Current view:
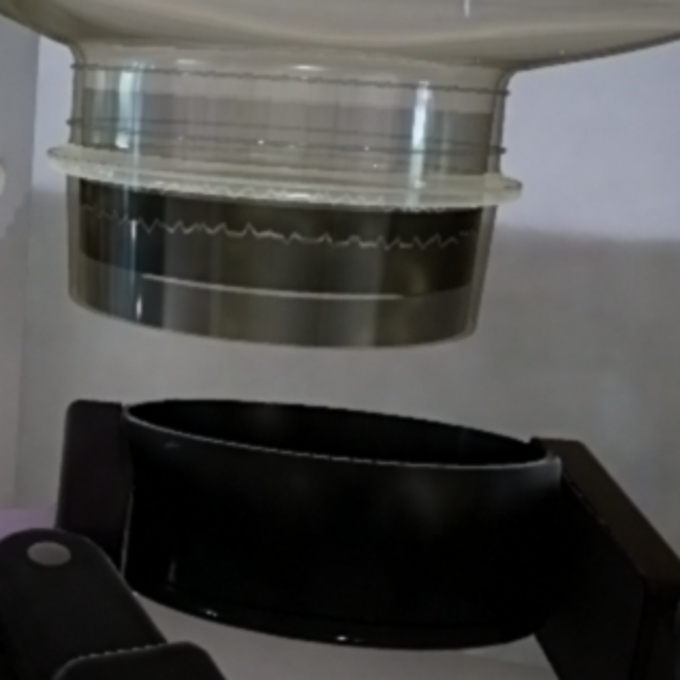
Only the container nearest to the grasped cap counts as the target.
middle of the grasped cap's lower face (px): [330, 428]
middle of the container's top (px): [268, 305]
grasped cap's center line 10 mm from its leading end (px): [325, 508]
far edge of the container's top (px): [275, 275]
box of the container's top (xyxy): [67, 271, 478, 350]
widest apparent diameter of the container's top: 412 px
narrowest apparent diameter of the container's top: 72 px
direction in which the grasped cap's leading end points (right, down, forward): [0.08, -0.99, 0.06]
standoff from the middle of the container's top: 16.0 mm
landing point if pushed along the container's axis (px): [340, 303]
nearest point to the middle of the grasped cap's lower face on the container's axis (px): [259, 434]

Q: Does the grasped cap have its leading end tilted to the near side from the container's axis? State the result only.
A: no

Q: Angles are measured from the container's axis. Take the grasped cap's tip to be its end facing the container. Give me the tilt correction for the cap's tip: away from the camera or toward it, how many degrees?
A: Toward the camera, 8°

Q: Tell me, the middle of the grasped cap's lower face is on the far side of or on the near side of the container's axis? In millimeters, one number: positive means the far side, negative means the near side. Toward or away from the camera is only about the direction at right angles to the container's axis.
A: 6.1

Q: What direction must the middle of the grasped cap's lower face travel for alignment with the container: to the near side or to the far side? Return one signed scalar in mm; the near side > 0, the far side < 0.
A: 6.1
